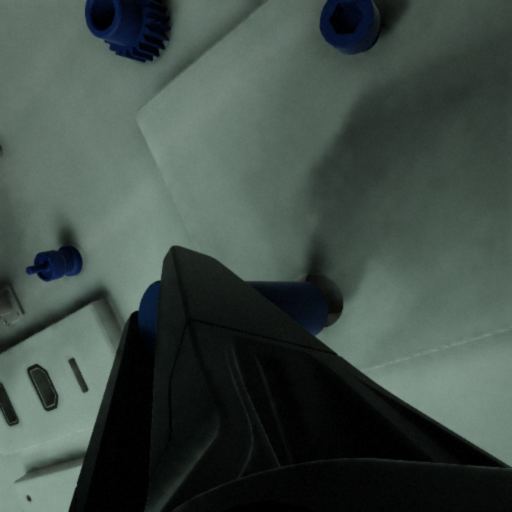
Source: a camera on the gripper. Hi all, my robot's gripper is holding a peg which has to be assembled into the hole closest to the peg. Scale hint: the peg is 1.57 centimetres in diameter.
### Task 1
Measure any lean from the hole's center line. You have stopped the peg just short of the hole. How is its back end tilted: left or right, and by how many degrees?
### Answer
Left, 17°
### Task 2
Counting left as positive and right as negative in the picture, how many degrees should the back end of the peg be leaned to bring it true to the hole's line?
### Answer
-17°
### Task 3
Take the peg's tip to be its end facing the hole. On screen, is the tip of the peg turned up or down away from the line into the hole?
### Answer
down
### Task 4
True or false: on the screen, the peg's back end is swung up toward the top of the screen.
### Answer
True
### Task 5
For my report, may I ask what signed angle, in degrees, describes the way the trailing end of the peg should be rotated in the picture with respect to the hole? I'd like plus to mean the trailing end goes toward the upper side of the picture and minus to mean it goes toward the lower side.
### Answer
-12°
